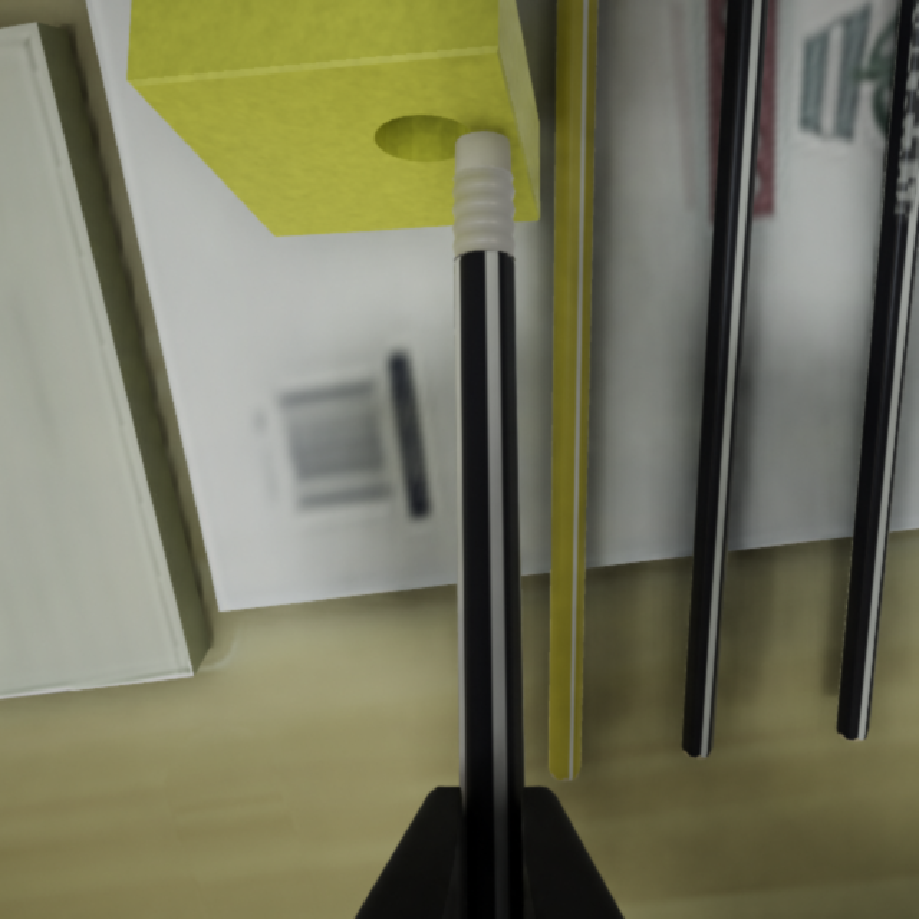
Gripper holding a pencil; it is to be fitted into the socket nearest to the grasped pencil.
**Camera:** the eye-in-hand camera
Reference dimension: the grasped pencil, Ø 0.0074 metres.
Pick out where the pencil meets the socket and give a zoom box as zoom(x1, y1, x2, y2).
zoom(280, 20, 640, 380)
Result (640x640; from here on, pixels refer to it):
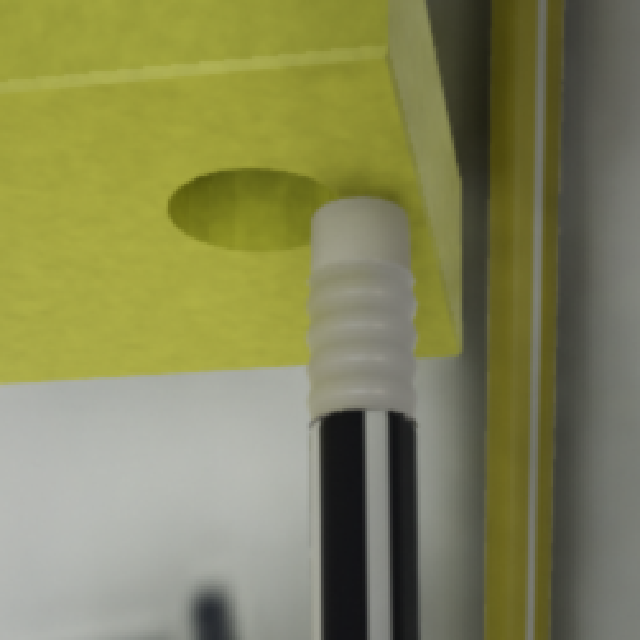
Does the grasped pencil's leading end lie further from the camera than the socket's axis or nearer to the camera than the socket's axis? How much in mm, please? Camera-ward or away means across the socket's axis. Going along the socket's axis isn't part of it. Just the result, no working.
Nearer, 1 mm
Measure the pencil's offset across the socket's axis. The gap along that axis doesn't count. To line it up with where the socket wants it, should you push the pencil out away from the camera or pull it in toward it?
Push out
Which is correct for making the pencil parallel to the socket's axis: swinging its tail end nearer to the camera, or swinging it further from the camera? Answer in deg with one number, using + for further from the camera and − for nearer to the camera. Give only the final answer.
0
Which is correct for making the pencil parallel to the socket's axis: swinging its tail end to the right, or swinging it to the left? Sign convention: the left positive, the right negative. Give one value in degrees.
1
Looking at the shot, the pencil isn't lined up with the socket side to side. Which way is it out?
Right
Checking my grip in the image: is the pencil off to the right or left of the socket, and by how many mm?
Right, 7 mm
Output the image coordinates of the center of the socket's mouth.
[256, 212]
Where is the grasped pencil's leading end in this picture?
[359, 211]
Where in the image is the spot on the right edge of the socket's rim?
[344, 212]
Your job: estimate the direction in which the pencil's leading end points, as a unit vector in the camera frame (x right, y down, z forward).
[-0.01, -0.99, 0.15]
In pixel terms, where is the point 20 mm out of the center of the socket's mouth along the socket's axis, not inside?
[252, 495]
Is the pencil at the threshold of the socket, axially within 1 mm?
Yes
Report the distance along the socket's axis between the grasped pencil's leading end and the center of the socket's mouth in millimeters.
0 mm
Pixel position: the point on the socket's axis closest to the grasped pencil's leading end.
[255, 216]
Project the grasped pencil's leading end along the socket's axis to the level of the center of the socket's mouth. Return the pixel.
[359, 207]
